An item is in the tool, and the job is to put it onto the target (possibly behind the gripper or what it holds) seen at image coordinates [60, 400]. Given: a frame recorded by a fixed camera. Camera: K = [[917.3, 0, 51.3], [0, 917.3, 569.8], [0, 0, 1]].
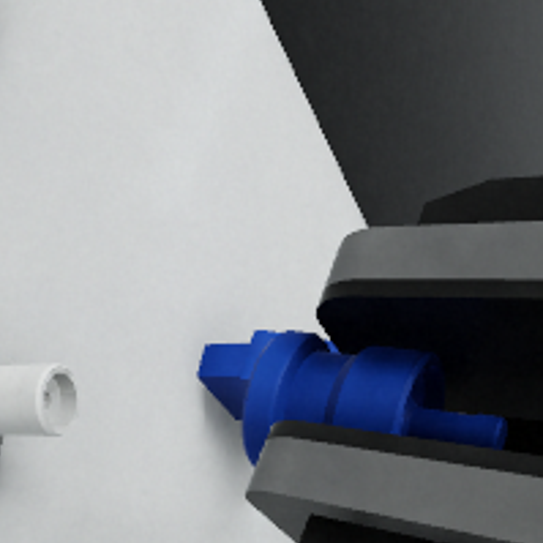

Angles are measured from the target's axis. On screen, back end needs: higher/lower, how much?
Higher, 8°

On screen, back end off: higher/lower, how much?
Lower, 8°

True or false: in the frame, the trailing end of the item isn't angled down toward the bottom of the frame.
False

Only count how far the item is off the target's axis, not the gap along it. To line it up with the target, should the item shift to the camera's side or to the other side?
the camera's side

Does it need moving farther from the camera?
No.

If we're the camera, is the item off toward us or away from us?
away from us
